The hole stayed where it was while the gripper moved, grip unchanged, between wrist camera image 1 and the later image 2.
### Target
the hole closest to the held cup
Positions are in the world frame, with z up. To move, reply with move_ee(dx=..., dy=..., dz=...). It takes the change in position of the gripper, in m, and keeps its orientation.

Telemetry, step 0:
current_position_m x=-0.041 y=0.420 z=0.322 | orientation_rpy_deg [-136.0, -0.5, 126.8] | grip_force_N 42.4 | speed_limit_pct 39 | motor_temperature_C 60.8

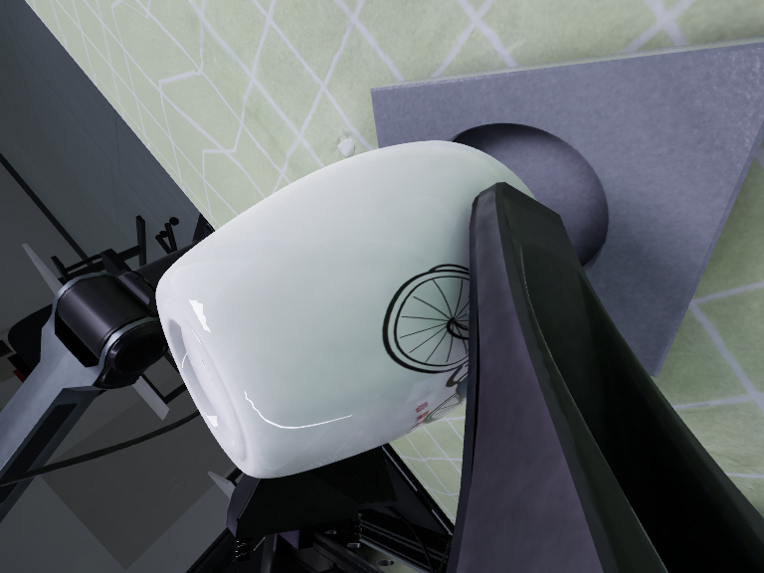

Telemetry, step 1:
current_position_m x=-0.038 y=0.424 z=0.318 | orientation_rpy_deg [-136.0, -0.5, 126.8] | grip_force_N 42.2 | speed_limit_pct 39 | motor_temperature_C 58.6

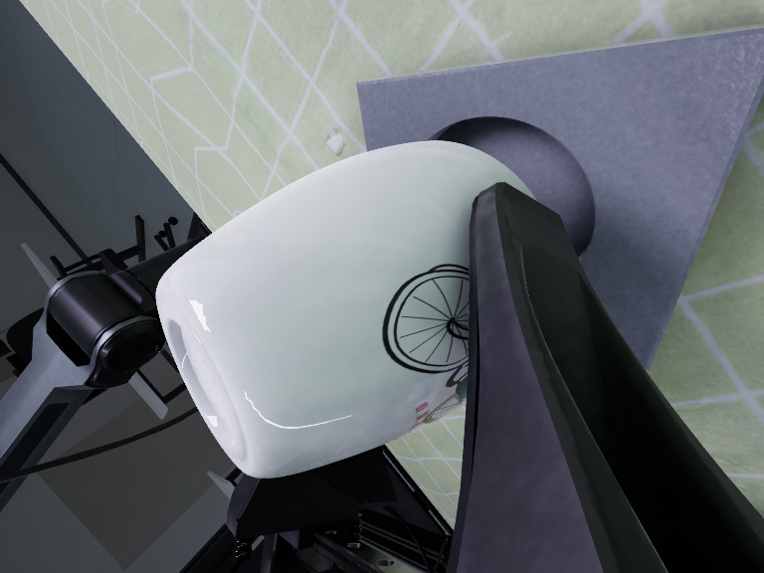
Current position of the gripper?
x=-0.038 y=0.424 z=0.318

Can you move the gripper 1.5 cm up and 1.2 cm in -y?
move_ee(dx=0.000, dy=-0.012, dz=0.015)

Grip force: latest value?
42.2 N
